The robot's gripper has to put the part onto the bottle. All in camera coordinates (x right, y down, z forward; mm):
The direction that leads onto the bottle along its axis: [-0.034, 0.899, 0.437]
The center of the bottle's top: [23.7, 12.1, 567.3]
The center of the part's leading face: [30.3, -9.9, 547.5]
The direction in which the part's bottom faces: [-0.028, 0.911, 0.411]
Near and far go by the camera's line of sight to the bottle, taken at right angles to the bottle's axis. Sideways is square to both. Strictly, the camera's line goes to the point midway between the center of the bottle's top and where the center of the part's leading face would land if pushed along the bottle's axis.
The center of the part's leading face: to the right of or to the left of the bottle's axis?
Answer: Right
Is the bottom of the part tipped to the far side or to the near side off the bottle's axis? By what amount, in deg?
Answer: Near side, 2°
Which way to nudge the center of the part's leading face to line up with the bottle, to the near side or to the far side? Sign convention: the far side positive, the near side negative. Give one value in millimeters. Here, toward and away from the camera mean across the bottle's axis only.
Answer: 7.7
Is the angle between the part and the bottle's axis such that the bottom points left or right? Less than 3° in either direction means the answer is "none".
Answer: none
